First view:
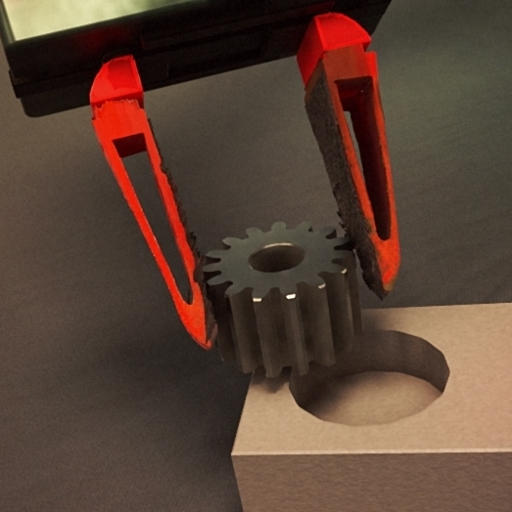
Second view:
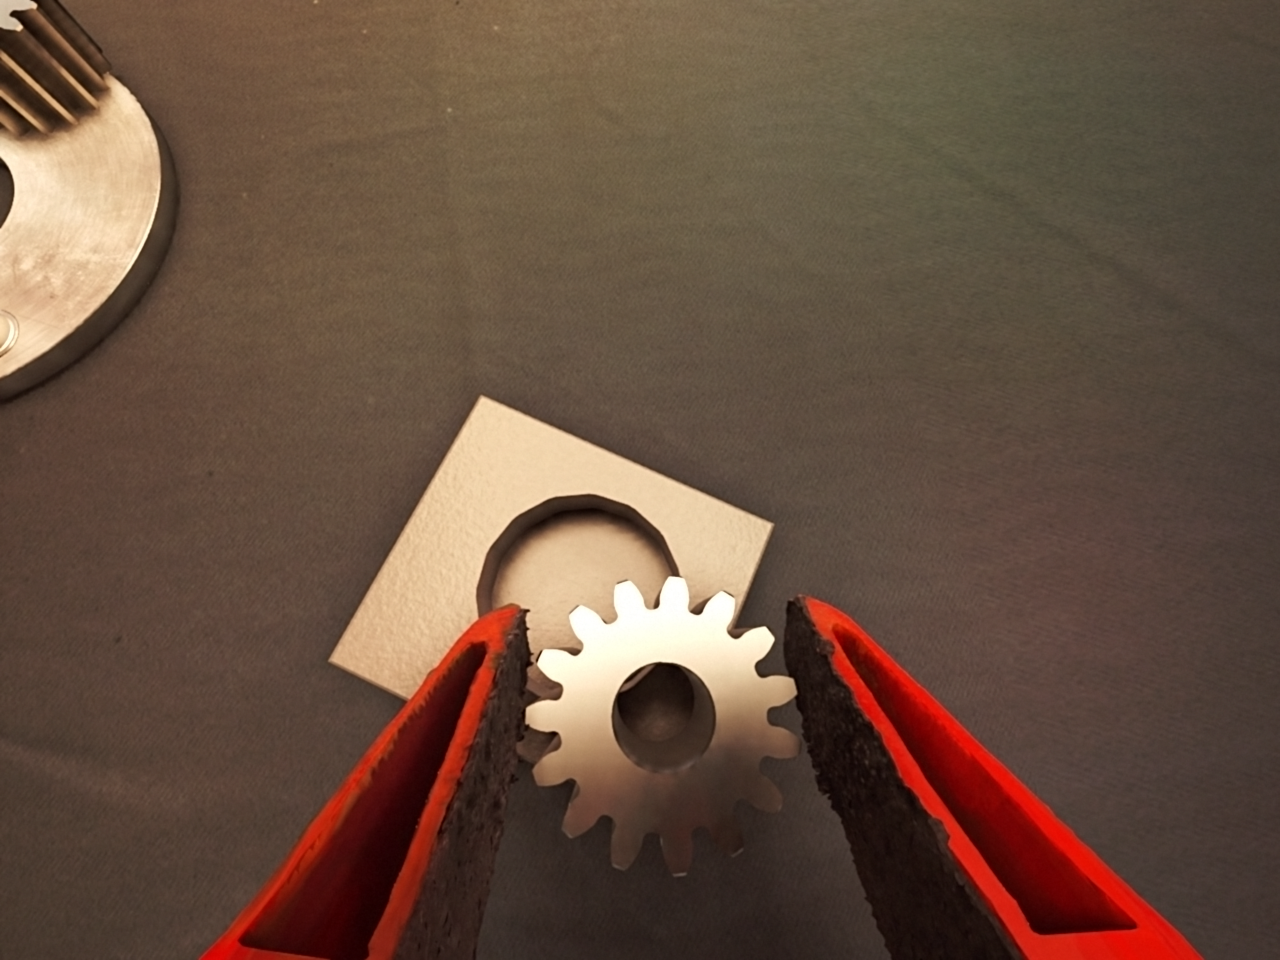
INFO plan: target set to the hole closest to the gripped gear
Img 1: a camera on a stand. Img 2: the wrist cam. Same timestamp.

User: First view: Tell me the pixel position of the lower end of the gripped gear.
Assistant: (288, 333)
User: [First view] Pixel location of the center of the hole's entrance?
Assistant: (368, 374)
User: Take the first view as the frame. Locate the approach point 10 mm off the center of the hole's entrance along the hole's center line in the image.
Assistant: (364, 345)
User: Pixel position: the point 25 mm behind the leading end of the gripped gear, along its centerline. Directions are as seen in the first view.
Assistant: (276, 258)
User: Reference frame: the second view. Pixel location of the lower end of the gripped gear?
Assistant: (655, 698)
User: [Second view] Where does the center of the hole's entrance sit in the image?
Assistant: (579, 593)
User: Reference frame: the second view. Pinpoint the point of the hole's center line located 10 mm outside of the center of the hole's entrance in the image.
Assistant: (575, 589)
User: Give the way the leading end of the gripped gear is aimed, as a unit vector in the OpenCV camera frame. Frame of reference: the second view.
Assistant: [-0.02, 0.27, 0.96]
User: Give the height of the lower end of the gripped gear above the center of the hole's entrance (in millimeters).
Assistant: 6 mm
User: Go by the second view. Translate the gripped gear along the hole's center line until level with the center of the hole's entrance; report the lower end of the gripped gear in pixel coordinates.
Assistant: (653, 694)
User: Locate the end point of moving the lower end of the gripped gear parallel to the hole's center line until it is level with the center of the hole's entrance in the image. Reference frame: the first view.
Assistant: (291, 351)
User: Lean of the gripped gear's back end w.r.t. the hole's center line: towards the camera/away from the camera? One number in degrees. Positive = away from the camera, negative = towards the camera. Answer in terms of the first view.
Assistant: 0
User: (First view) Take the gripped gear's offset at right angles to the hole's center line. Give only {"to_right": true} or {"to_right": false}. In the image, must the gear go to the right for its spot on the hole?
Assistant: {"to_right": true}
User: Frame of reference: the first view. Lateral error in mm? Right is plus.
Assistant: -20 mm
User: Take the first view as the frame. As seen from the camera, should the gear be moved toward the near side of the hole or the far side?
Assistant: near
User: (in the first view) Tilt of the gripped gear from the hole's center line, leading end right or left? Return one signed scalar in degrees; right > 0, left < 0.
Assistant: 0
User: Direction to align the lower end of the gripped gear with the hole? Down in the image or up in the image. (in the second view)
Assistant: up
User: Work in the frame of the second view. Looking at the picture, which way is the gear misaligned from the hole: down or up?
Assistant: Down
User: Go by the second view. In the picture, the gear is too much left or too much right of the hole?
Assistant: Too much right
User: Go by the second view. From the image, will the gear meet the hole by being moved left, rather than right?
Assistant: Yes
